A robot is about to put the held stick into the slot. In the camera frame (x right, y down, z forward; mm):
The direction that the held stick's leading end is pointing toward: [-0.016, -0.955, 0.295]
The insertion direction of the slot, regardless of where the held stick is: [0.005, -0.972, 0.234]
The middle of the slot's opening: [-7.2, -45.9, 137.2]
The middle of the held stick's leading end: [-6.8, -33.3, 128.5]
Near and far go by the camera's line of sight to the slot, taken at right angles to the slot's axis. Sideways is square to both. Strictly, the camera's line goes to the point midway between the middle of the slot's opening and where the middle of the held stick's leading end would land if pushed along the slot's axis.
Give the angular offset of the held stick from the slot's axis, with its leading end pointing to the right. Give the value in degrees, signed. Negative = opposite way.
-1
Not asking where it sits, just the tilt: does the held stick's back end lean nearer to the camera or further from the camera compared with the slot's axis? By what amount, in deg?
4° nearer
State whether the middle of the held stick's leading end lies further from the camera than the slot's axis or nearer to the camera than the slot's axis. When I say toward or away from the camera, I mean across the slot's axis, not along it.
Nearer
